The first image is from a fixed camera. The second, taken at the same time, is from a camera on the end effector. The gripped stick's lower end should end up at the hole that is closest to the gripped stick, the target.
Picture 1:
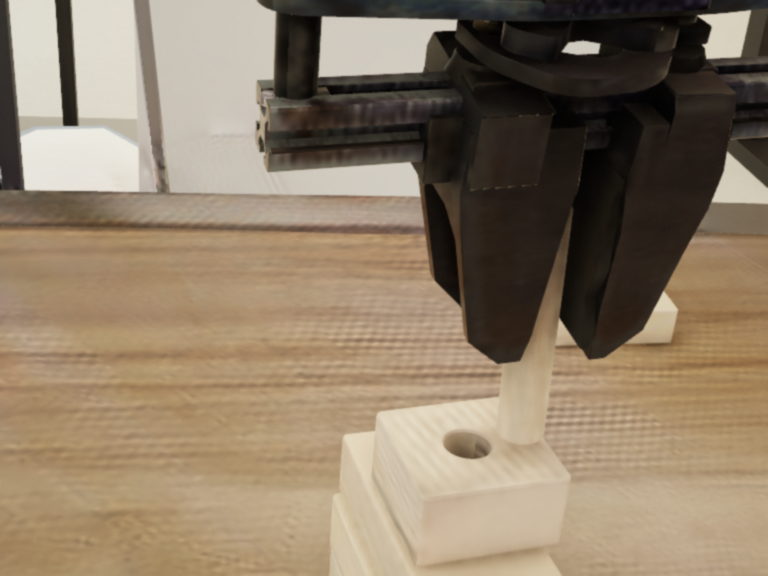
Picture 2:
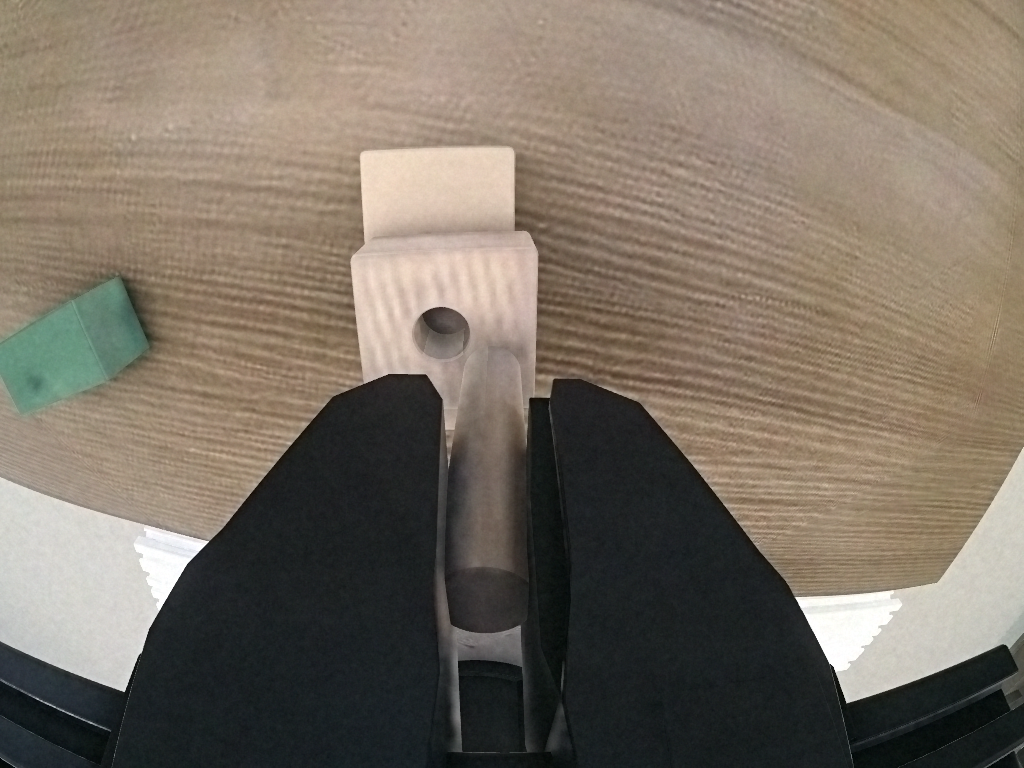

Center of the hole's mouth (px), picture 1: (467, 442)
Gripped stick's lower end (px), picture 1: (519, 431)
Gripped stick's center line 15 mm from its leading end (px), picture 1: (527, 365)
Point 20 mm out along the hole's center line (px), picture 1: (479, 354)
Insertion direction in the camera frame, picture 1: [-0.07, 0.88, 0.46]
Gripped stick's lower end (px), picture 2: (492, 371)
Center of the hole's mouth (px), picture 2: (441, 335)
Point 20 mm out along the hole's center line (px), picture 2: (429, 390)
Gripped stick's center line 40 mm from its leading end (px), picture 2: (485, 543)
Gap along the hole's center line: 4.5 mm
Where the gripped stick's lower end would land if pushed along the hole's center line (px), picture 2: (491, 360)
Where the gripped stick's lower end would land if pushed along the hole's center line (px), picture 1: (516, 450)
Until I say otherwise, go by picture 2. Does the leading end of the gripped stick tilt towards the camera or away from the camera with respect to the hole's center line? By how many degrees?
0°
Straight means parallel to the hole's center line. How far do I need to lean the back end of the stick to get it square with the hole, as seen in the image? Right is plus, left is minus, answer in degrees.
2°
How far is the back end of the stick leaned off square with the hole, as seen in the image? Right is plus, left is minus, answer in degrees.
-2°
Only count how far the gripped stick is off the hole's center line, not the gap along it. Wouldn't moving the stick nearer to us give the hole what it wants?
Yes
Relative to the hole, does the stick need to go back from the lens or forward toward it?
Forward toward the lens, 3.7 mm.
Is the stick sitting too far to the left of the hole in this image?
No
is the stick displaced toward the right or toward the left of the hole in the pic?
toward the right
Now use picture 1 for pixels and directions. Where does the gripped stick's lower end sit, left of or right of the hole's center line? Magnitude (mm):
Right, 9.6 mm
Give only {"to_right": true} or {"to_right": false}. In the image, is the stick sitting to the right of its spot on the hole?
{"to_right": true}
